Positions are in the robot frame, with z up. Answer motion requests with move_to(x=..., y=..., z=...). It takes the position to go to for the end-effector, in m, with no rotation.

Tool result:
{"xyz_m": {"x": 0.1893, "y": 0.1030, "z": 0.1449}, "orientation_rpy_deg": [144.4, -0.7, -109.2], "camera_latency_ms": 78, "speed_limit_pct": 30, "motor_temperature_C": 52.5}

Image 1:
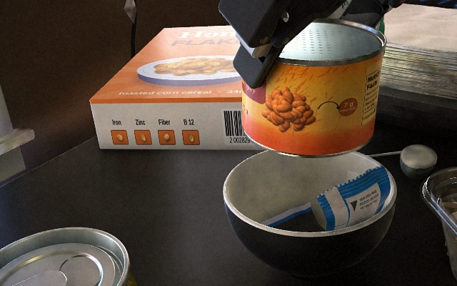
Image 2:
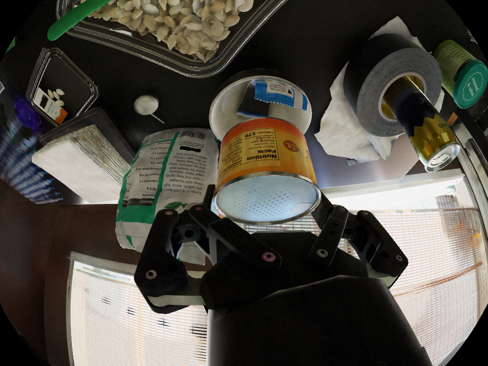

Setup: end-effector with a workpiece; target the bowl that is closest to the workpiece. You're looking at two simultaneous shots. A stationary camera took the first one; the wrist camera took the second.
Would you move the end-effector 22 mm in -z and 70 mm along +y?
move_to(x=0.1893, y=0.1730, z=0.1229)
